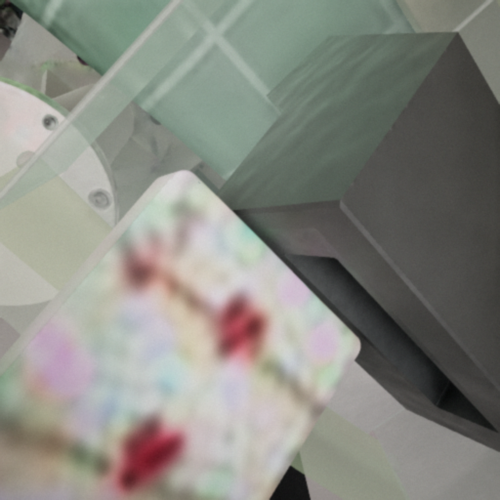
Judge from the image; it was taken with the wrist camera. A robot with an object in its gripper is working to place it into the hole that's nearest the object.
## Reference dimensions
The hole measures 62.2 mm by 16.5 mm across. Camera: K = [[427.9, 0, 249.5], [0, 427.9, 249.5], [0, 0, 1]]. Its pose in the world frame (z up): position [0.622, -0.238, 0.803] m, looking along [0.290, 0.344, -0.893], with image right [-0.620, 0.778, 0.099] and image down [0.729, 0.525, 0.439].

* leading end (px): x=271, y=260

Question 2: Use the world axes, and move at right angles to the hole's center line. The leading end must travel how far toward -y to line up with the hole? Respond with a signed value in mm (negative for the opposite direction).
-29.6
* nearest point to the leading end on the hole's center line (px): x=395, y=350
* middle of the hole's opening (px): x=396, y=348

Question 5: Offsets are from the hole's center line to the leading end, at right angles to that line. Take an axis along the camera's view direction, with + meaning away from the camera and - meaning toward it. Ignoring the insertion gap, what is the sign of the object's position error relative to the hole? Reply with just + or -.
-

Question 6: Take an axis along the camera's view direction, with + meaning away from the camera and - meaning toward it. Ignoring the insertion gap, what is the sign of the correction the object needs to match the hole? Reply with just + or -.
+

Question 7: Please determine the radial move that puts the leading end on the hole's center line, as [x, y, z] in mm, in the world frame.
[-2.9, 29.6, 12.3]

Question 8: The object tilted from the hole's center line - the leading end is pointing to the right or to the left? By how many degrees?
0°

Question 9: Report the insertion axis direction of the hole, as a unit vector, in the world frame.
[-0.84, 0.14, -0.53]

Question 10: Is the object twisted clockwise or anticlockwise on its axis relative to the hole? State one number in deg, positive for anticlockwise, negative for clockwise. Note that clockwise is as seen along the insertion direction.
-1

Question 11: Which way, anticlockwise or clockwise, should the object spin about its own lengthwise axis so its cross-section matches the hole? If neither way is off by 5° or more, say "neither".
neither
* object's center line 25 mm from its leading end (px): x=200, y=358
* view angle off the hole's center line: 74°

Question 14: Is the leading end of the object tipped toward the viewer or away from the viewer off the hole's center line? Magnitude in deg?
1° toward
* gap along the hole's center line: 0.6 mm
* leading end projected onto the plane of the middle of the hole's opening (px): x=273, y=258
